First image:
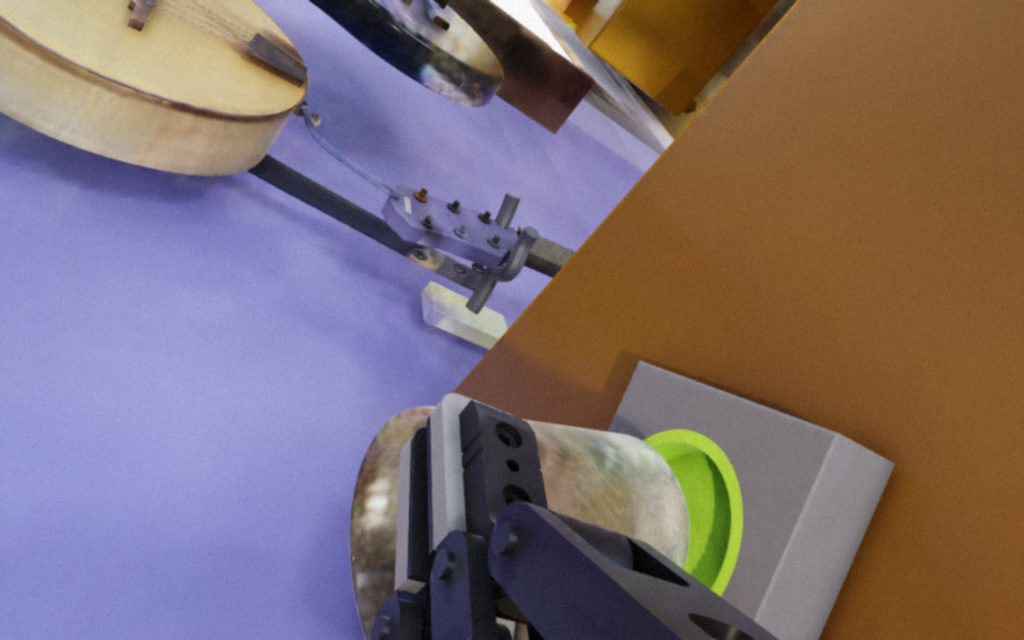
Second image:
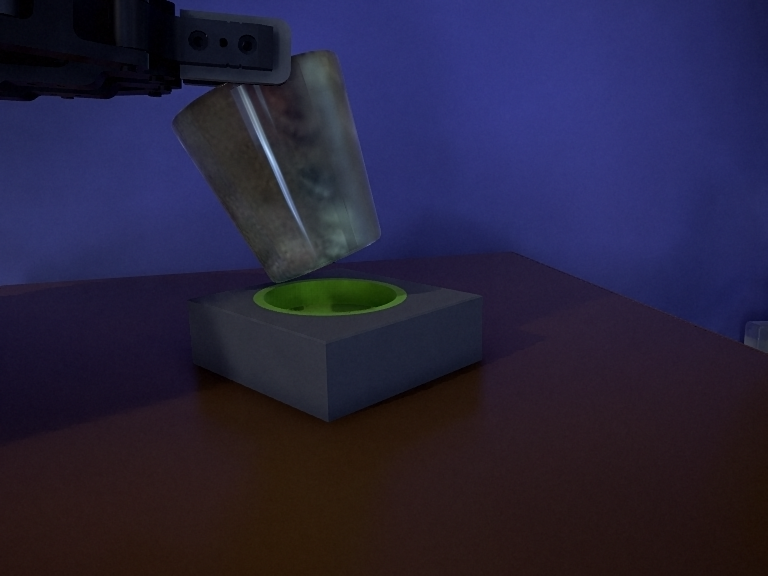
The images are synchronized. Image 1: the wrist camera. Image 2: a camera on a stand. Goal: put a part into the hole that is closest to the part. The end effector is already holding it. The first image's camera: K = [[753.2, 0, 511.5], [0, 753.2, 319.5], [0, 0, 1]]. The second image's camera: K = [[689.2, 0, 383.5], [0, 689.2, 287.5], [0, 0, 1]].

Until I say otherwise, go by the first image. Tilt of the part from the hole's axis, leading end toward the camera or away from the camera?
away

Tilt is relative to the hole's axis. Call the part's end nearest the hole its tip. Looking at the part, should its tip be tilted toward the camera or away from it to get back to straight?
toward

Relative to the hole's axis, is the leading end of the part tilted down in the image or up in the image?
up

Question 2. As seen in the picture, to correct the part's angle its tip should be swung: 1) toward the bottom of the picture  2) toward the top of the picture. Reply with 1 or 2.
1

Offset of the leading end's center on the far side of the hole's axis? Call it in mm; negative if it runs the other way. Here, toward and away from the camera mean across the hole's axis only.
-1.1

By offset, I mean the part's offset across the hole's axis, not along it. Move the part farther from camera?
Yes
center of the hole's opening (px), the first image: (657, 531)
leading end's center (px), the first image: (626, 519)
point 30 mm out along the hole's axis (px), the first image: (588, 507)
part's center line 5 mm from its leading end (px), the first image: (615, 521)
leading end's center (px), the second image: (328, 260)
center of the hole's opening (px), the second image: (330, 294)
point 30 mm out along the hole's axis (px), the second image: (327, 226)
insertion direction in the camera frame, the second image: [0.02, 0.97, 0.23]
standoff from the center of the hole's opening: 15.4 mm
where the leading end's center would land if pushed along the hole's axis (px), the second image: (329, 295)
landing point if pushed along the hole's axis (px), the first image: (659, 531)
